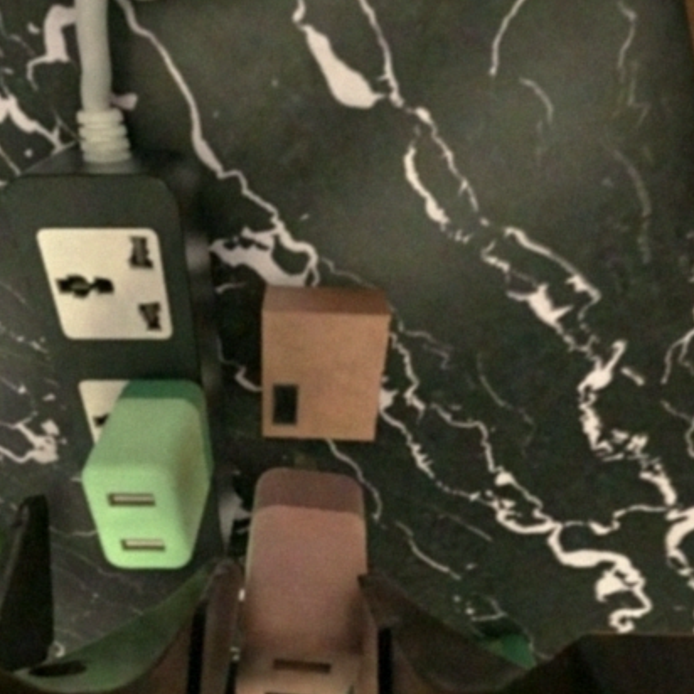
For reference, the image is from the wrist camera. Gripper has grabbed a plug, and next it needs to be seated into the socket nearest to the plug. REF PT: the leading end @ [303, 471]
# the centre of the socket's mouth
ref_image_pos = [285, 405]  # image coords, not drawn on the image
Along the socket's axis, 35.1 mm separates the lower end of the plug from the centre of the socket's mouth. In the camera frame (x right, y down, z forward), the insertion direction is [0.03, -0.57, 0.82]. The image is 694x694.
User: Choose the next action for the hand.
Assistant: Swing the plug's rear end 8° closer to the camera, pivoting on its leading end. Roll it 6° counterclockwise, as seen from its rear end. Move the plug 7.0 mm left. Then slide it straight in.
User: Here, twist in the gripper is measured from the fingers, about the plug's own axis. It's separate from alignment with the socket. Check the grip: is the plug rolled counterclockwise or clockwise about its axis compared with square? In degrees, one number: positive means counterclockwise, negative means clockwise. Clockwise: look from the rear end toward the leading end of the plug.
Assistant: -9
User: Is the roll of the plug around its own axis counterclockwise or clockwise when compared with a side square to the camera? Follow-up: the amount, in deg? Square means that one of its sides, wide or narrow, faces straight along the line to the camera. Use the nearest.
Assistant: 7° clockwise
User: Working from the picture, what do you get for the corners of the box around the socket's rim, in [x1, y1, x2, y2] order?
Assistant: [273, 385, 297, 424]
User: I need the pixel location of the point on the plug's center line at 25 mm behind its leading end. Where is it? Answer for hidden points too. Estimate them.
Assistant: [301, 542]
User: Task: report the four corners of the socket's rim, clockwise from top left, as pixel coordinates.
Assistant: [273, 385], [297, 386], [295, 424], [273, 423]
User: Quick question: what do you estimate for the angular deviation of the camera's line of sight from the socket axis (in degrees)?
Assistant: 34
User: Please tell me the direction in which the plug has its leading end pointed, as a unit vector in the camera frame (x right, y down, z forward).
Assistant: [0.03, -0.68, 0.73]
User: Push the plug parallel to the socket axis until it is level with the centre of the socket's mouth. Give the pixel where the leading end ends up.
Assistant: [304, 405]
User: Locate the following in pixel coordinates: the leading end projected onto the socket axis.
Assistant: [279, 471]
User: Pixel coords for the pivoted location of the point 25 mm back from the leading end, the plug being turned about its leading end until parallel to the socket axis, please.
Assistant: [301, 534]
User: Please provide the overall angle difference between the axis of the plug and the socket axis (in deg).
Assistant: 8
